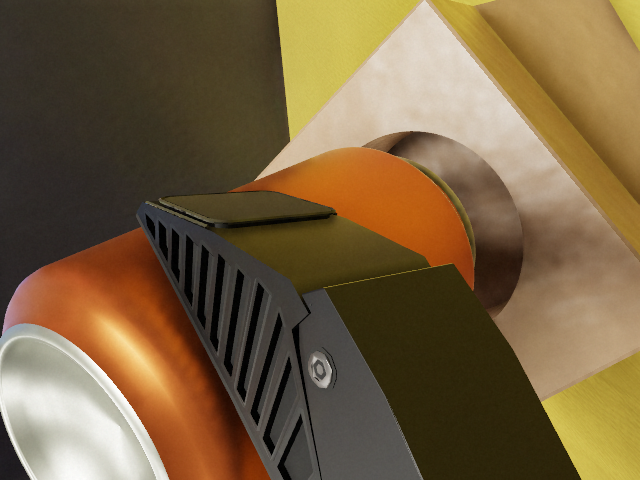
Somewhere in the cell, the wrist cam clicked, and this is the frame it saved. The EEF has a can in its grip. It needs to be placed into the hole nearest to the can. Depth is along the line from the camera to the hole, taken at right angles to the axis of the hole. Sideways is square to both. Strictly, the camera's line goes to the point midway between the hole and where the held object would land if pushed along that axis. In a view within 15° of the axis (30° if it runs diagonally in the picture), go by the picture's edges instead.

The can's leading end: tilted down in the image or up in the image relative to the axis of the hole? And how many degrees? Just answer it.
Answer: Up, 4°

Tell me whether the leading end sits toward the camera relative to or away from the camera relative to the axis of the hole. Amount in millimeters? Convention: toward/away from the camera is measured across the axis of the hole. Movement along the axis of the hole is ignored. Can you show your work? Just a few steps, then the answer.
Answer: Leading end at (393, 239), hole at (413, 240)
Gap along the axis ≈ 9.8 mm
Pushed straight in, it lands at (406, 233)
Its miss has a component of 2.2 px away from the camera
Scale that way ≈ 2.76 px/mm
Offset = 2.2 / 2.76 = 0.8 mm
Answer: Away, 0.8 mm

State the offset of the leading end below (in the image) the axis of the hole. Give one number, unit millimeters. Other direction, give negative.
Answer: -3.2

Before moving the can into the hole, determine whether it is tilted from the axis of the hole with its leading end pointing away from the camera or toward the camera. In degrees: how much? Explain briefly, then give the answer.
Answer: Leading end at (393, 239)
50 mm back along its center line: (297, 305)
If it were straight, that would be at (306, 284)
The difference has a component of 18.7 px away from the camera
At about 3.13 px/mm, that's 18.7 / 3.13 = 6.0 mm
Its back end leans asin(6.0 / 50) = 7° that way, so its leading end points toward the camera
Answer: Toward, 7°
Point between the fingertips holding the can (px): (147, 290)
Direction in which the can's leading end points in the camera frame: [0.57, -0.33, 0.75]
